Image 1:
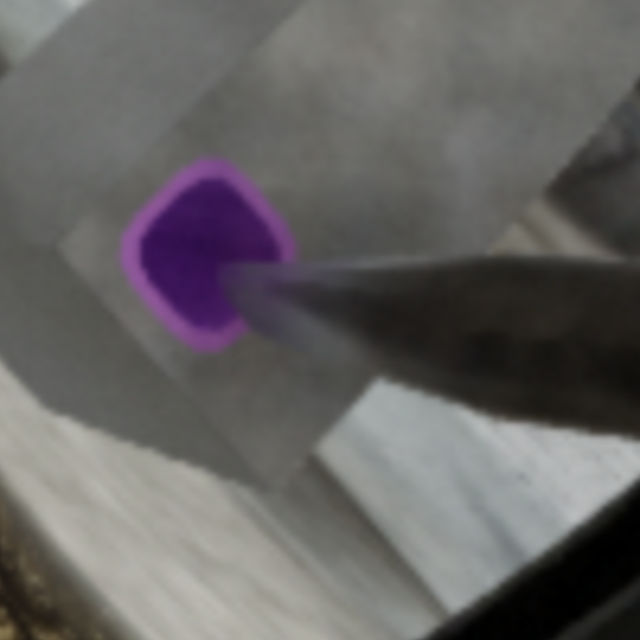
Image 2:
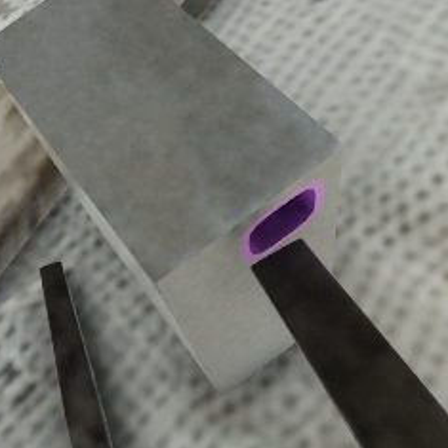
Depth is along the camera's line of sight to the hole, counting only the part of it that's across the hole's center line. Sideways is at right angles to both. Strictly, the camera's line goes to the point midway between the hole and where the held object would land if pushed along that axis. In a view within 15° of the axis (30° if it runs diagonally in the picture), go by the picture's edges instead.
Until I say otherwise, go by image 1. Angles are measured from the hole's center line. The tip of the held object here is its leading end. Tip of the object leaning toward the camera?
Yes

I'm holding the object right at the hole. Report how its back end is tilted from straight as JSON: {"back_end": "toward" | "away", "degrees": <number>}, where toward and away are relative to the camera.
{"back_end": "away", "degrees": 9}

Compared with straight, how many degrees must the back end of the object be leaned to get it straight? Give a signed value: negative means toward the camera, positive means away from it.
-9°

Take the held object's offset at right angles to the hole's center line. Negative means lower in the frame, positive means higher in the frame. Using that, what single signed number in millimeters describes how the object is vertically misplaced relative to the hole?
-2.8 mm

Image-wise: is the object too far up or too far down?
Too far down

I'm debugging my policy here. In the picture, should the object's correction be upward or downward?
Upward

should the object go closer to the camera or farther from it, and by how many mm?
closer to the camera, 2.1 mm
